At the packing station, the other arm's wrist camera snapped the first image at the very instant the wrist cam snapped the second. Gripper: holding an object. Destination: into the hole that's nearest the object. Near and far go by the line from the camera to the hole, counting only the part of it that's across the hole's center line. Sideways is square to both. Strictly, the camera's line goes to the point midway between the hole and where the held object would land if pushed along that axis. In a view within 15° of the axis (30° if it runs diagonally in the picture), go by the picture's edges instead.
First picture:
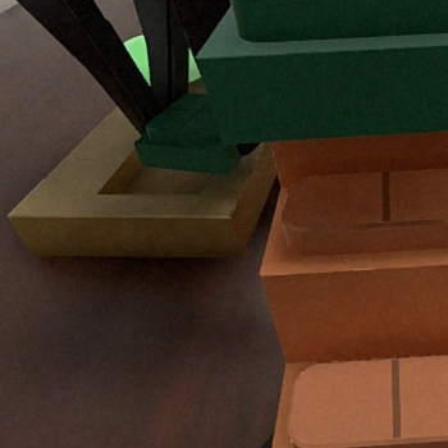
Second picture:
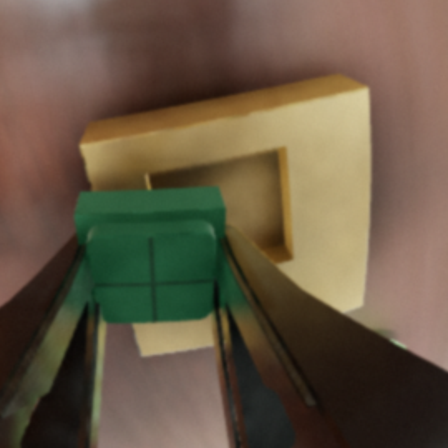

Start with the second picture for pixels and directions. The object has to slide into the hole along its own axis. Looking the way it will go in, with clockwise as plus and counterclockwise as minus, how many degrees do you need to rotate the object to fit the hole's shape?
-8°
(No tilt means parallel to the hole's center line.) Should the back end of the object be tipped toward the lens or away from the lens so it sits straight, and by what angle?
Toward the lens, 4°
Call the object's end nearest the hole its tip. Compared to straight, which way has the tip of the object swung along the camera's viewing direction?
Toward the camera
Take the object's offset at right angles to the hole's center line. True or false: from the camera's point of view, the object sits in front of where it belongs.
True
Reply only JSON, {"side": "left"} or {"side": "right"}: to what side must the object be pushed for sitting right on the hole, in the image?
{"side": "right"}
